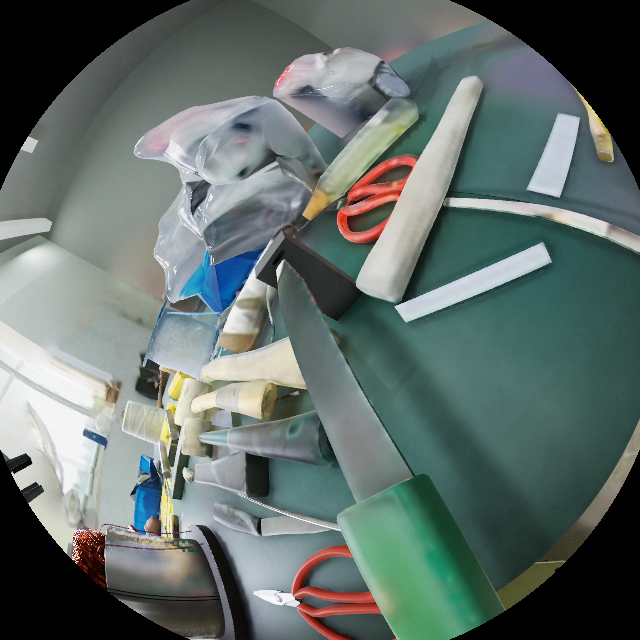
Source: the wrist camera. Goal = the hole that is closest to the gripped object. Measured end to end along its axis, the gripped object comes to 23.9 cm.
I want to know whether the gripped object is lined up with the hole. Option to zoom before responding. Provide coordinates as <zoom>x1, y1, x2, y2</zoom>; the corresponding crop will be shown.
<zoom>240, 230, 340, 330</zoom>
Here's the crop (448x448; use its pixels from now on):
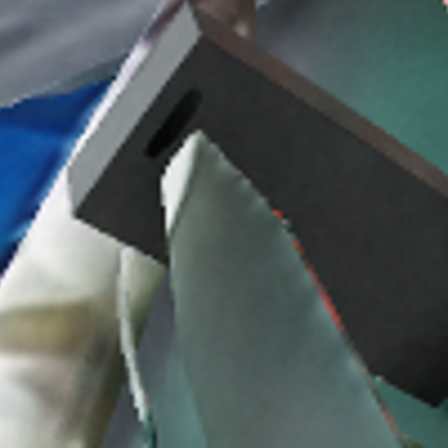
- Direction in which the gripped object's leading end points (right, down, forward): [-0.33, -0.59, 0.74]
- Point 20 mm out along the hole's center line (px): [191, 187]
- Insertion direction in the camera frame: [-0.25, -0.61, 0.75]
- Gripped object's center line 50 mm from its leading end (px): [290, 372]
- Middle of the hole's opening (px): [174, 124]
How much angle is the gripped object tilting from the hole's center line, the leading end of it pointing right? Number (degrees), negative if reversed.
-4.9
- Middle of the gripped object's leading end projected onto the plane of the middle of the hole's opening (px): [174, 124]
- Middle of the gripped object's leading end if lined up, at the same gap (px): [183, 156]
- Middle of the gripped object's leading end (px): [183, 156]
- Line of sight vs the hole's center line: 24.0°
